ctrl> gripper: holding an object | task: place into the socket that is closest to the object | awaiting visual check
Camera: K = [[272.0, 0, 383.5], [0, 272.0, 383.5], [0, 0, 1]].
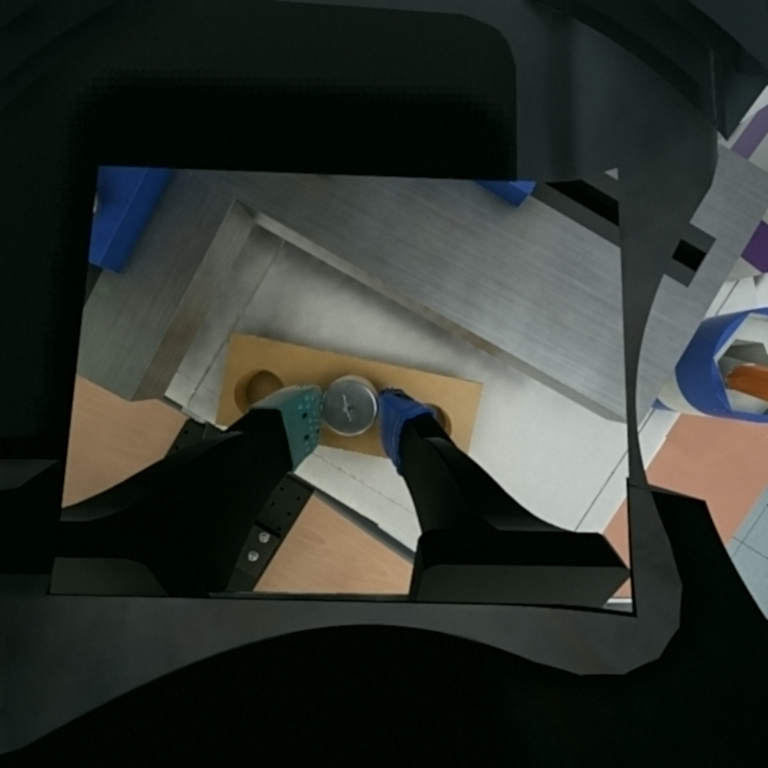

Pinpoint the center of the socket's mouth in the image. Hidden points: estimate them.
(343, 411)
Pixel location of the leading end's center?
(352, 400)
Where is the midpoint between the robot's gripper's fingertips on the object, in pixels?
(351, 399)
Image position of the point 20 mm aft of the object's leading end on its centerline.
(347, 411)
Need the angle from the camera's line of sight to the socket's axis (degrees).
11 deg
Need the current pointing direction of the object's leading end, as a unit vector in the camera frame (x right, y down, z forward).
[-0.01, -0.15, 0.99]
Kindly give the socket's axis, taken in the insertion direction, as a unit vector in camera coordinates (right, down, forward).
[-0.01, -0.04, 1.00]
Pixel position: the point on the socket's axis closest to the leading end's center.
(341, 413)
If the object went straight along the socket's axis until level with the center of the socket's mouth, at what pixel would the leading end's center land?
(353, 399)
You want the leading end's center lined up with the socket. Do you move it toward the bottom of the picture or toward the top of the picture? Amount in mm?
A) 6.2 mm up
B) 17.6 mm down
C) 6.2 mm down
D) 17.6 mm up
C
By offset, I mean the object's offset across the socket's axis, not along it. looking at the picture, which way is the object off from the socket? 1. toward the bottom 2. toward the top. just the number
2
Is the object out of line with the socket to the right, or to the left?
right
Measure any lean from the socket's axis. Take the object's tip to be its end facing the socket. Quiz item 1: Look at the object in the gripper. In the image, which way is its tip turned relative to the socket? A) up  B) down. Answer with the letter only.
A
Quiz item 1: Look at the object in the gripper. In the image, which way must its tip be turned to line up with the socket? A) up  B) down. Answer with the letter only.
B
